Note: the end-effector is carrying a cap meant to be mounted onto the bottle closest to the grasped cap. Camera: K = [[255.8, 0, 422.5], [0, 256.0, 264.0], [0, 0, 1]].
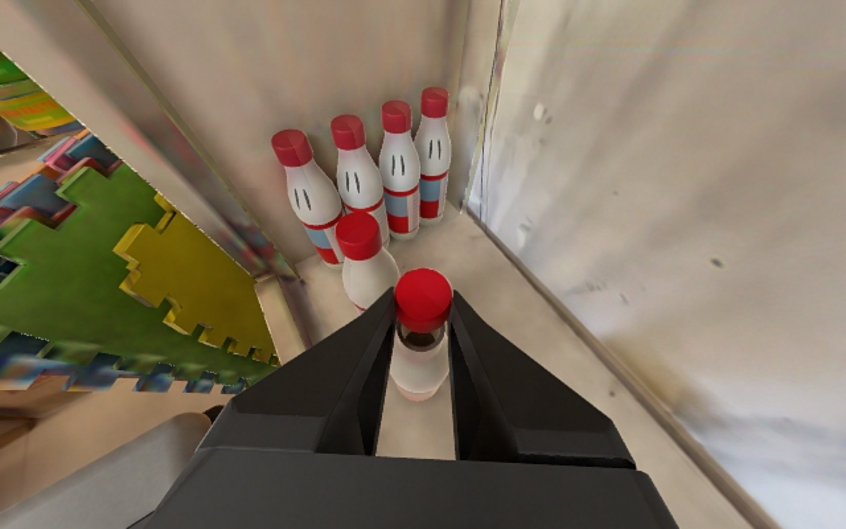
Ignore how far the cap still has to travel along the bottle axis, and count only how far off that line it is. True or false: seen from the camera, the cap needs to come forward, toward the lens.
True

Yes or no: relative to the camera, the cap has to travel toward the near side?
Yes

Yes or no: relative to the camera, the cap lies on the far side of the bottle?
Yes
